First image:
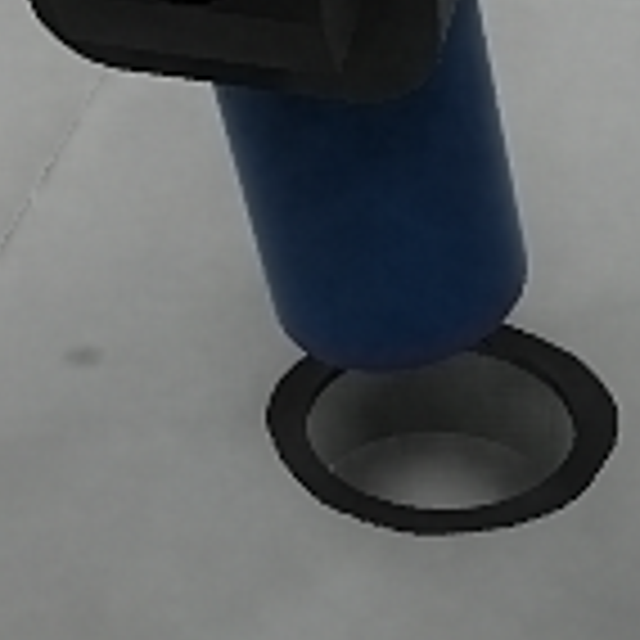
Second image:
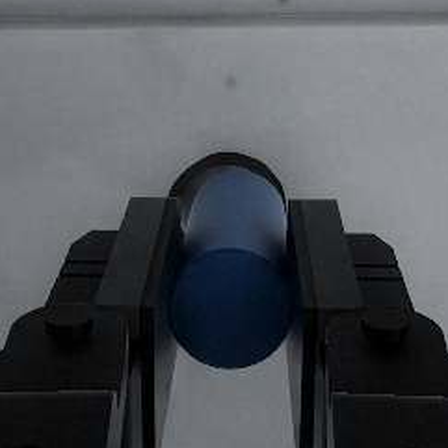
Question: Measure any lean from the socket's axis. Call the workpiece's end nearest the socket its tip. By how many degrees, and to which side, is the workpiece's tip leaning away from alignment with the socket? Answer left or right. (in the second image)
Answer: 6 degrees, right

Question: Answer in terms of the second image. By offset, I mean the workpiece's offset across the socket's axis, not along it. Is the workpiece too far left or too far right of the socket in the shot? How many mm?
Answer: Right, 1.7 mm

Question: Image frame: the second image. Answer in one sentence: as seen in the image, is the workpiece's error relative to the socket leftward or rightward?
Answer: Its error is rightward.

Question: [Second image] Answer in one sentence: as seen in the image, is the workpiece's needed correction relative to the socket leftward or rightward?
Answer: Its needed correction is leftward.

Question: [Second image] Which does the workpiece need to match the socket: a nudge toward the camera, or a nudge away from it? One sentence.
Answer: It needs a nudge away from the camera.

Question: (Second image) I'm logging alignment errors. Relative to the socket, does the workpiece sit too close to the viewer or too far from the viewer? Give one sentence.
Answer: It sits too close to the viewer.

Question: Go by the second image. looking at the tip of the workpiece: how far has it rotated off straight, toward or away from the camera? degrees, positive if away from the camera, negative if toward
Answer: +11°

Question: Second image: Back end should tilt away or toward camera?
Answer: away
